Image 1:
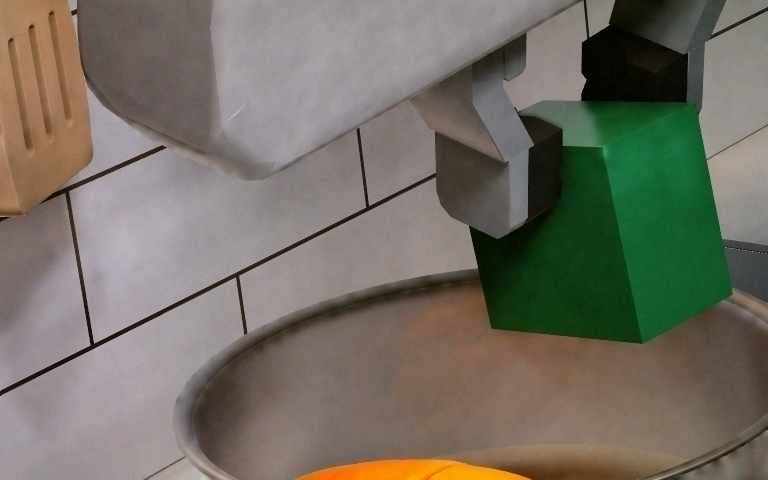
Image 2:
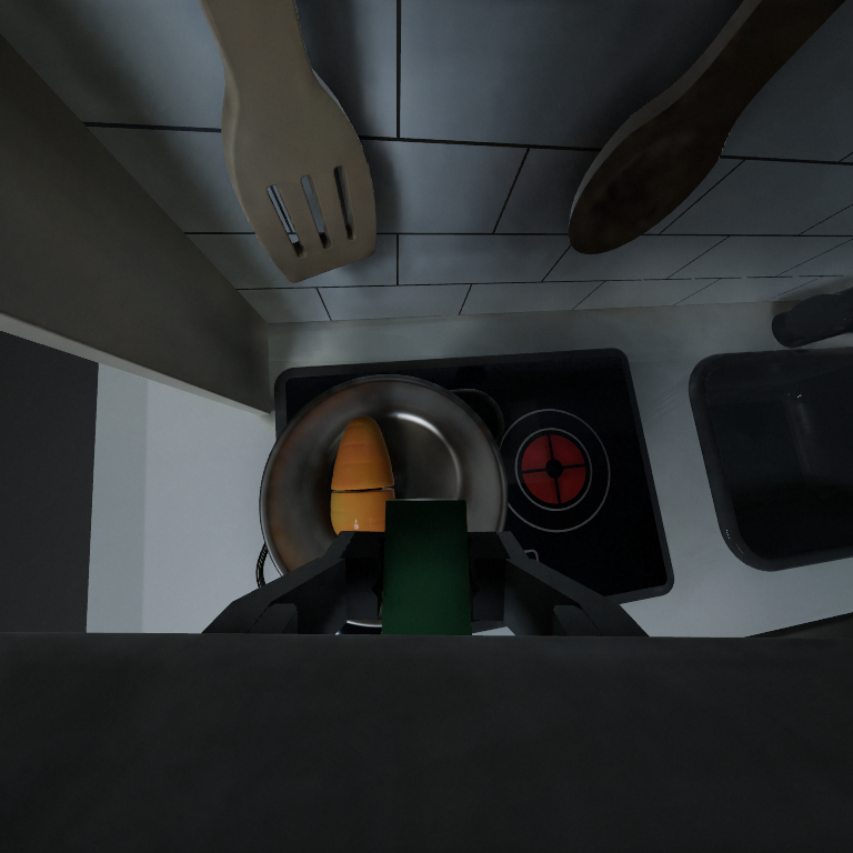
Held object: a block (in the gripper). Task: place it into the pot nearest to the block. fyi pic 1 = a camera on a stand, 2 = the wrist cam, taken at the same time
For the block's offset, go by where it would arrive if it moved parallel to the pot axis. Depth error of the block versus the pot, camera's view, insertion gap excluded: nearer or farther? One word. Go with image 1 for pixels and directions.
nearer
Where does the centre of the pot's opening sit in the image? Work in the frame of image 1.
(487, 376)
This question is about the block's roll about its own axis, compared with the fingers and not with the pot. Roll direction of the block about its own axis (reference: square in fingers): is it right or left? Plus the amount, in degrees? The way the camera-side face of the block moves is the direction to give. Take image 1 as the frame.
Right, 1°
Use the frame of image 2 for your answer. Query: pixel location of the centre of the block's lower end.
(419, 544)
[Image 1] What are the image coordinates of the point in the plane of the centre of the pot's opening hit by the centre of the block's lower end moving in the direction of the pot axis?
(616, 373)
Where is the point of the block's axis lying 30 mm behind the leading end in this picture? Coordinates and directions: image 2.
(425, 561)
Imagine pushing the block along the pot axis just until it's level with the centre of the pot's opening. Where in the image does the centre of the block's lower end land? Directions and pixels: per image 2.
(417, 536)
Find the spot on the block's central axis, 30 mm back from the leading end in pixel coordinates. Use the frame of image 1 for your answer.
(579, 159)
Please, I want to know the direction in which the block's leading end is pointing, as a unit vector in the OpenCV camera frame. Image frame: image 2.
[-0.09, 0.25, 0.96]
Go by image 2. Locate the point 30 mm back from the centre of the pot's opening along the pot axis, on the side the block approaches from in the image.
(388, 502)
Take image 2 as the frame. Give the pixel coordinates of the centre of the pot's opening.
(390, 492)
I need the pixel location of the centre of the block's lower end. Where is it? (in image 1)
(610, 312)
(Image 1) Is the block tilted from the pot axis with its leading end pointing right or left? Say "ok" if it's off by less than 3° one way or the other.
Right
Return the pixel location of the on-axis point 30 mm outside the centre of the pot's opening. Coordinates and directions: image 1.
(471, 228)
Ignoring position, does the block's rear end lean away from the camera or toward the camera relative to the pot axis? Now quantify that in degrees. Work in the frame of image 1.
Away, 4°
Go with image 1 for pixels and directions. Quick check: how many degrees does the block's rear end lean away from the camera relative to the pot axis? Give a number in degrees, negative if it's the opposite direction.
4
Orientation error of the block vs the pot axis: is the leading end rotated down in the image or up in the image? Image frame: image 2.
Down
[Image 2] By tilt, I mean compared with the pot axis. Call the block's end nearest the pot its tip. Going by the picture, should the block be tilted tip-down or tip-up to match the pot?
tip-up
